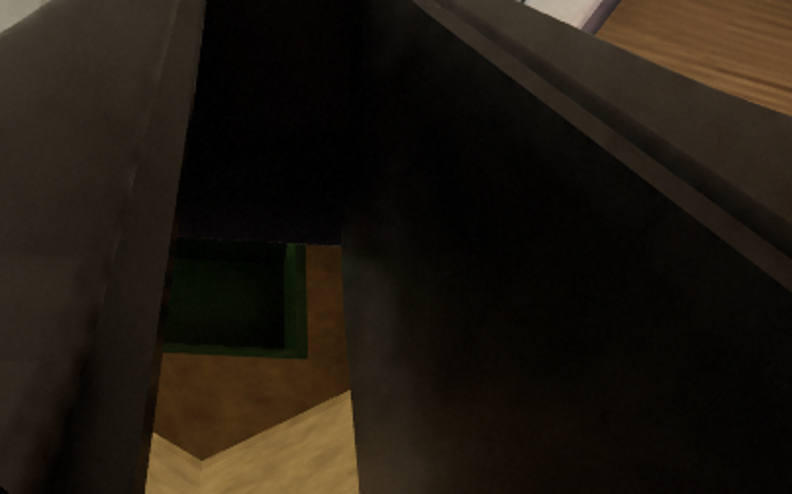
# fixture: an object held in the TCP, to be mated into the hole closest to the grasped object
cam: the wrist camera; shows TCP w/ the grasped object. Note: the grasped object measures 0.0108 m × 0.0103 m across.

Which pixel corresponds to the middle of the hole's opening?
(207, 271)
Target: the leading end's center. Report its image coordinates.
(255, 164)
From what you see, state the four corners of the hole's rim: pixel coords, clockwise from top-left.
(124, 197), (294, 207), (296, 350), (113, 340)
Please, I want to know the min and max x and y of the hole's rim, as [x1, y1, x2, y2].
[113, 197, 296, 350]
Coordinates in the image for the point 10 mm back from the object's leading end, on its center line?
(274, 51)
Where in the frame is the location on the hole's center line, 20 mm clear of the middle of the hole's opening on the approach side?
(234, 69)
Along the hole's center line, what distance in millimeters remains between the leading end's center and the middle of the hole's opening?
17.5 mm
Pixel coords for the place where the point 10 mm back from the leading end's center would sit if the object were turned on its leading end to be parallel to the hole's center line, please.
(273, 46)
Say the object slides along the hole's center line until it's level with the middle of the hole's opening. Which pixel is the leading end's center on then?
(229, 336)
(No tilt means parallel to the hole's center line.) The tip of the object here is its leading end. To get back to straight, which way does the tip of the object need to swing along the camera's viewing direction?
Toward the camera
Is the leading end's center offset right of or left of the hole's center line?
Right
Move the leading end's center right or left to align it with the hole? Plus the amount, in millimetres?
Left, 2.0 mm
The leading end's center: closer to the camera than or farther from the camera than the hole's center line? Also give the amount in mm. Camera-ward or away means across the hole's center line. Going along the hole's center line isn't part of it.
Closer, 4.6 mm
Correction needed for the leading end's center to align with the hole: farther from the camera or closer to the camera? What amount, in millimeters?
Farther, 4.6 mm
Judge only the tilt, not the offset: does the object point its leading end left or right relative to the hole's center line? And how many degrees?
0 deg
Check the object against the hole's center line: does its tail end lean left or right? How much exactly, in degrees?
0 deg
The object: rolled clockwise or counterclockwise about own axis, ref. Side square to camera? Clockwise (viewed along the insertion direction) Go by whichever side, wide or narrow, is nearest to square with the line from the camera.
Counterclockwise
